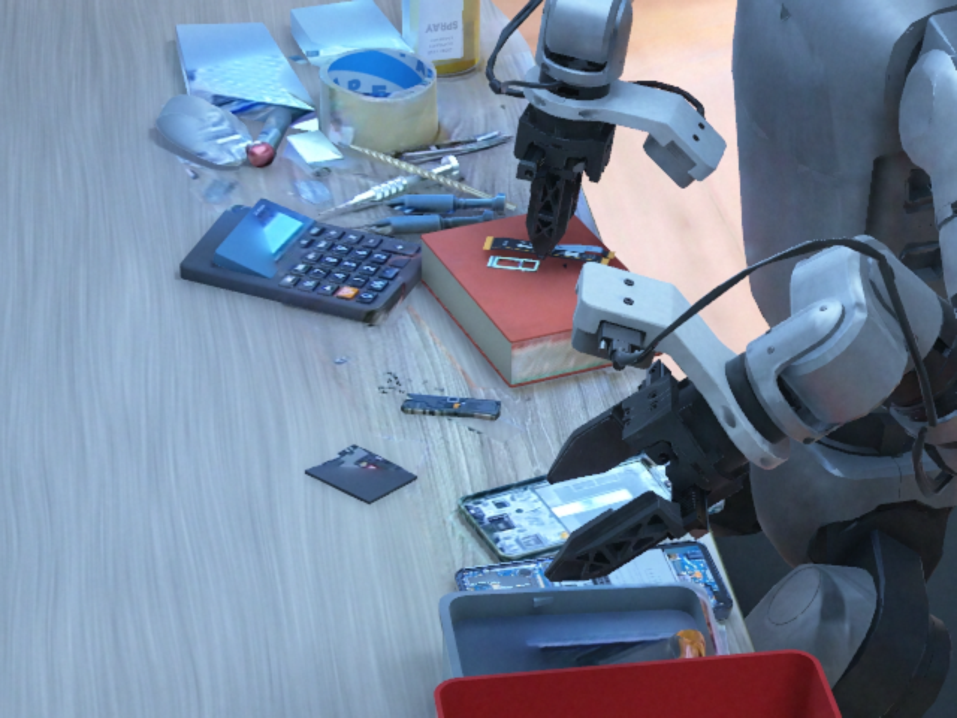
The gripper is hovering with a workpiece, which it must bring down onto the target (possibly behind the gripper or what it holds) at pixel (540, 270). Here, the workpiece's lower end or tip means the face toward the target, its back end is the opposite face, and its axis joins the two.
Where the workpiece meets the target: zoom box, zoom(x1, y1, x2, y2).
zoom(320, 80, 750, 510)
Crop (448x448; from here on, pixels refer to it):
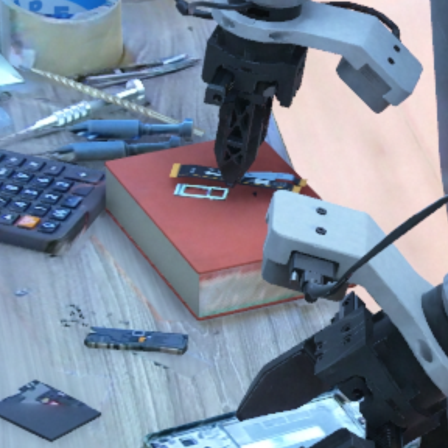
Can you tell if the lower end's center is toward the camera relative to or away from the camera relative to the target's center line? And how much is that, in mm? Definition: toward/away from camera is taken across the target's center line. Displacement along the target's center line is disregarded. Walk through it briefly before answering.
Lower end at x=237, y=180, target at x=229, y=198
Gap along the axis ≈ 9.4 mm
Pushed straight on, it lands at x=236, y=192
Its miss has a component of 6.4 px away from the camera
Scale that way ≈ 0.73 px/mm
Offset = 6.4 / 0.73 = 8.8 mm
So: 8.8 mm away
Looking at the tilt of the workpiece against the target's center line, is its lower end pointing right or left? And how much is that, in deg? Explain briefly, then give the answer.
Lower end at x=237, y=180
10 mm back along its center line: x=237, y=167
If it were straight, that would be at x=237, y=167
The difference has a component of 0.1 px right
At about 1.48 px/mm, that's 0.1 / 1.48 = 0.1 mm
Its back end leans asin(0.1 / 10) = 1° that way, so its lower end points left
So: 1° left
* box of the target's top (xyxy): [103, 129, 360, 273]
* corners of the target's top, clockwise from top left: x=103, y=161, x=257, y=129, x=360, y=237, x=198, y=273
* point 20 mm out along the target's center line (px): x=229, y=172
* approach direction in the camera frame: [0.00, 0.85, 0.52]
